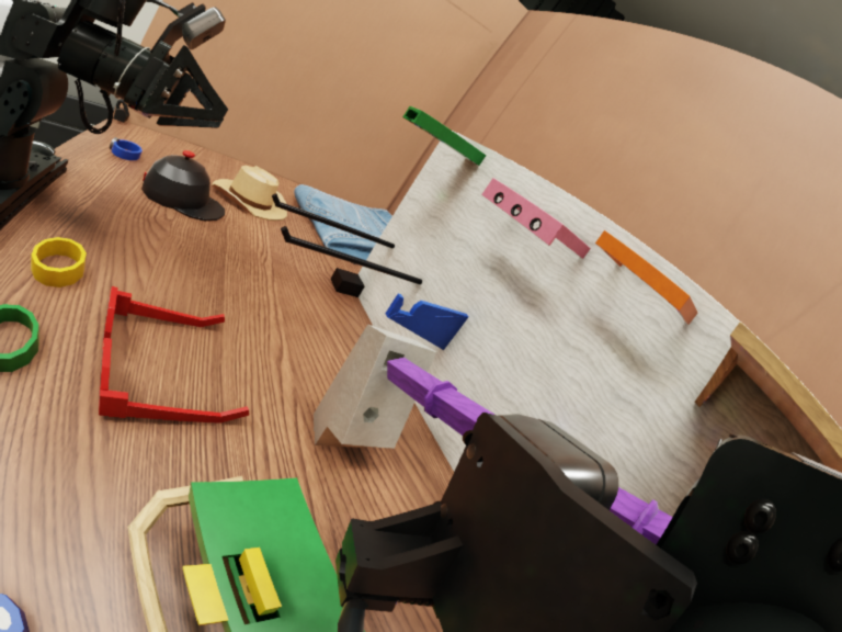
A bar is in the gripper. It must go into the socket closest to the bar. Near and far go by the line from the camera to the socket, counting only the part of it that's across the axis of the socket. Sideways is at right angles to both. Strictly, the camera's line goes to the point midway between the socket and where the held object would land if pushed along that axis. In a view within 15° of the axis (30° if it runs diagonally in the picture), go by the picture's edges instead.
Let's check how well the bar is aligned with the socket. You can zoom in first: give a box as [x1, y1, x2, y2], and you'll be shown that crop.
[350, 310, 460, 420]
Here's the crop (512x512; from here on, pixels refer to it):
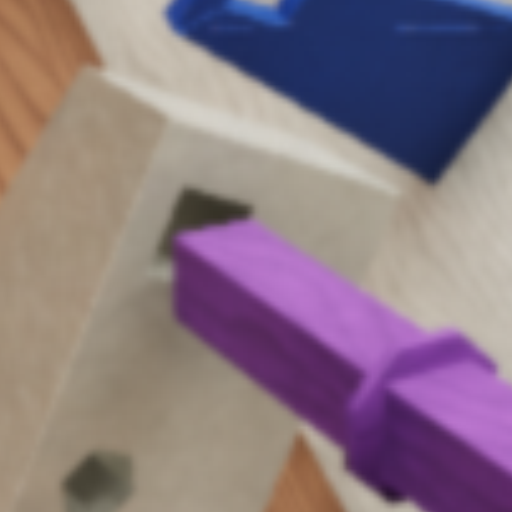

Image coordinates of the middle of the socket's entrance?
[201, 240]

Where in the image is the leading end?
[212, 268]

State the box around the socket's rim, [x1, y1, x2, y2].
[146, 186, 254, 293]

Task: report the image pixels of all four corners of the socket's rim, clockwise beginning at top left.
[183, 186], [254, 207], [218, 293], [146, 274]

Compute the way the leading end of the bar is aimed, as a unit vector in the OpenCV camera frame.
[-0.55, -0.24, 0.80]

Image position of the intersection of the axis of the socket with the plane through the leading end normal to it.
[231, 261]

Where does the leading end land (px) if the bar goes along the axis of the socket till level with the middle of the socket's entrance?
[182, 247]

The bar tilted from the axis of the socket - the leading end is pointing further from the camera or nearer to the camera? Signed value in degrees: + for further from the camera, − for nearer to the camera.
4

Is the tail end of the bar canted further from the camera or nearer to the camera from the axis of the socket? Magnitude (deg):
4° nearer

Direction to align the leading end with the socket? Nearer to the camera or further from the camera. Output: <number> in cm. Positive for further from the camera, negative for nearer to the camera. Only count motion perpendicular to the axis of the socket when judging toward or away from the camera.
0.24

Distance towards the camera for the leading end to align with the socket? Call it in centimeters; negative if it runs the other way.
-0.24

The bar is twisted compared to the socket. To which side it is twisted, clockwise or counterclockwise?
Counterclockwise
